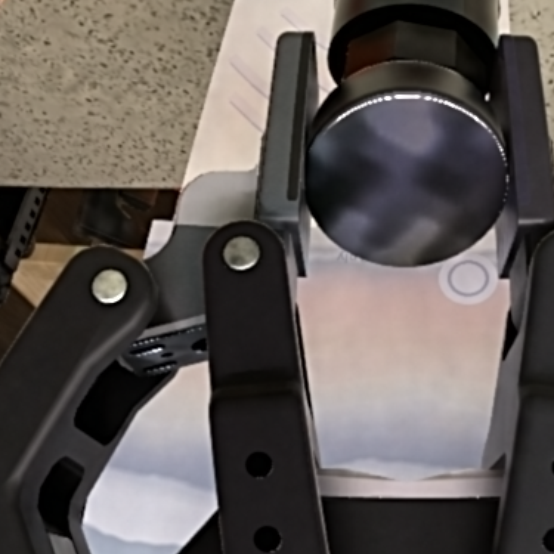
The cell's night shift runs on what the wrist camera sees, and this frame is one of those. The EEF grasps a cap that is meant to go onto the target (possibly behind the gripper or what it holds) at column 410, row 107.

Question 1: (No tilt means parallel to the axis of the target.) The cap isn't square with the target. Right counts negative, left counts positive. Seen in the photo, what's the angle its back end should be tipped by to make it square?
3°
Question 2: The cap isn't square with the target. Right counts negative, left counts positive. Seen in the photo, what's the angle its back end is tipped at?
-3°
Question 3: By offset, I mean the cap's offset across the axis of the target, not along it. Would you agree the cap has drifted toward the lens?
Yes
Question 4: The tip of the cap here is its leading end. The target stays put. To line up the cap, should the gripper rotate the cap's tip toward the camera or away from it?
Rotate the tip 26° toward the camera.
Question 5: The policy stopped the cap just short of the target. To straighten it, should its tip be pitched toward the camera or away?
Its tip should be pitched toward the camera.
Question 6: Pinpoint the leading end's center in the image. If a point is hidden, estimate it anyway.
(405, 148)
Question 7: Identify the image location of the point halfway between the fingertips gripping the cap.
(405, 63)
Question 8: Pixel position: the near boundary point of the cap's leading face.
(408, 58)
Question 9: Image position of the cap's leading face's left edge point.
(308, 143)
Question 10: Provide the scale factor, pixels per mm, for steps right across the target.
5.6
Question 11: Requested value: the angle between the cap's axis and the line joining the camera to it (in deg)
28 degrees
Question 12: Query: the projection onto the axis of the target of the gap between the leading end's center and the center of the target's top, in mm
11.0 mm
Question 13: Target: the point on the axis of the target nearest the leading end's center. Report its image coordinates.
(406, 158)
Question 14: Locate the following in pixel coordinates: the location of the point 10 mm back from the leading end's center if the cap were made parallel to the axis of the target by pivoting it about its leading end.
(401, 198)
